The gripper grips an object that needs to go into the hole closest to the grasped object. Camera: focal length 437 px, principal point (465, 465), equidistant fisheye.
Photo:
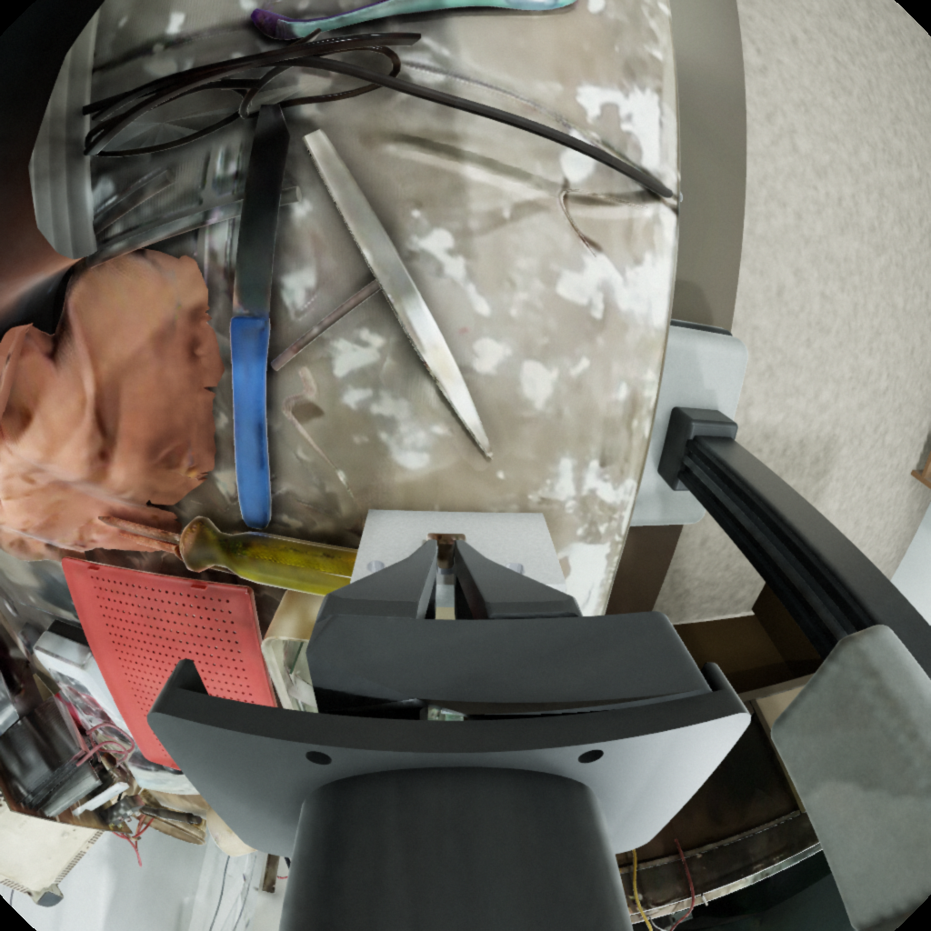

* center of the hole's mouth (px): (445, 568)
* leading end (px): (445, 564)
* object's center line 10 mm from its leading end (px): (446, 545)
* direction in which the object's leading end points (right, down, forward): [-0.06, 0.81, 0.58]
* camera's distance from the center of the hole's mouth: 17.2 cm
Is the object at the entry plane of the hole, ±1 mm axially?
no
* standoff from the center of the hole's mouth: 6.4 mm
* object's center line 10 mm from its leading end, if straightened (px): (446, 543)
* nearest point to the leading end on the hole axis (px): (446, 556)
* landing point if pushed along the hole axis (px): (445, 576)
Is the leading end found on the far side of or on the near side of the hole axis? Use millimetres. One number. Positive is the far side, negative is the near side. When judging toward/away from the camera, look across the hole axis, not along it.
-5.0
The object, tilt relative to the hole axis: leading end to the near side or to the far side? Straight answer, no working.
far side
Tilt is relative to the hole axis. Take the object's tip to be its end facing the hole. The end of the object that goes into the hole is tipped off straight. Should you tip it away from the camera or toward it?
toward
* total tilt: 8.2 degrees
